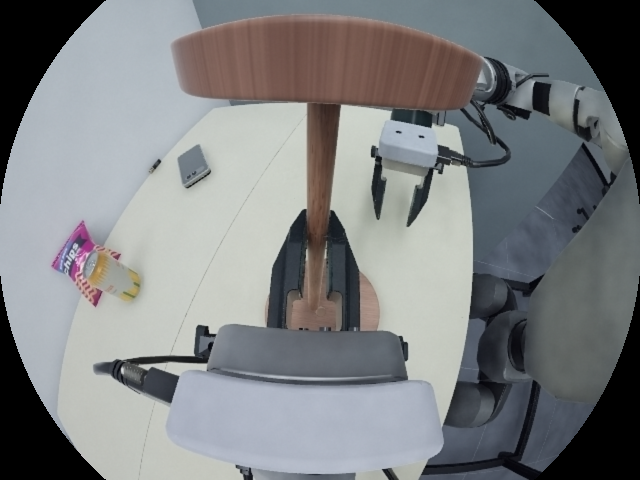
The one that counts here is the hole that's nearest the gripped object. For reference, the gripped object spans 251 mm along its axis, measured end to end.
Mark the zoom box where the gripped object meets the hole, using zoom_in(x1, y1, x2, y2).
zoom_in(250, 260, 350, 360)
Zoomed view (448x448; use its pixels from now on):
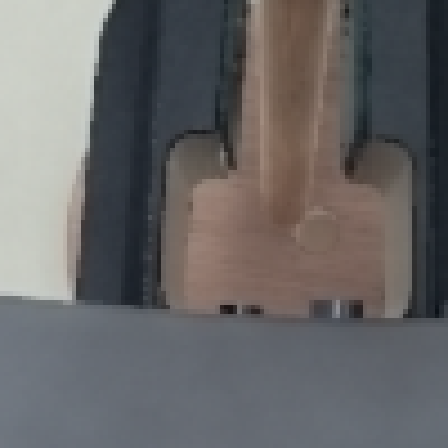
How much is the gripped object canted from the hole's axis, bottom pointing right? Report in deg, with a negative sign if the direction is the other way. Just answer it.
-8.6
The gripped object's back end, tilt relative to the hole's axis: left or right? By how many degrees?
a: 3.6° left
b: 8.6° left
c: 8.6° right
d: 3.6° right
c
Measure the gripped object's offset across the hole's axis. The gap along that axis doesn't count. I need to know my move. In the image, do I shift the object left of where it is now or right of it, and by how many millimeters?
Right of it, 6.1 mm
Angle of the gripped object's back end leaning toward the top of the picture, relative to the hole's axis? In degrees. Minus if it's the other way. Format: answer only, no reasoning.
4.7
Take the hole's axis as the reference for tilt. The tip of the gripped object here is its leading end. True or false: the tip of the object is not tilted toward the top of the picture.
True
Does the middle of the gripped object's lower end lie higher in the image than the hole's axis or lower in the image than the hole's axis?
higher
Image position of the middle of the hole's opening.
[316, 229]
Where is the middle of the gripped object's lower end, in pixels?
[285, 206]
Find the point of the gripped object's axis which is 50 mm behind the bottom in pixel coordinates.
[288, 138]
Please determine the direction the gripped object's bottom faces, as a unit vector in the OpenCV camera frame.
[-0.04, 0.56, 0.83]
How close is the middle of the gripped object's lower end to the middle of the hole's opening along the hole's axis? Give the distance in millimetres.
Can't tell exactly when looking along the axis: roughly 6 to 35 mm. A side view would help.
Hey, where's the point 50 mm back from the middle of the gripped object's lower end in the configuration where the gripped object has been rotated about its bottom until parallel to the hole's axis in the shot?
[253, 156]
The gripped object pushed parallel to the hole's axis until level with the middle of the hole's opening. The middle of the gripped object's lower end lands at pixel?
[294, 218]
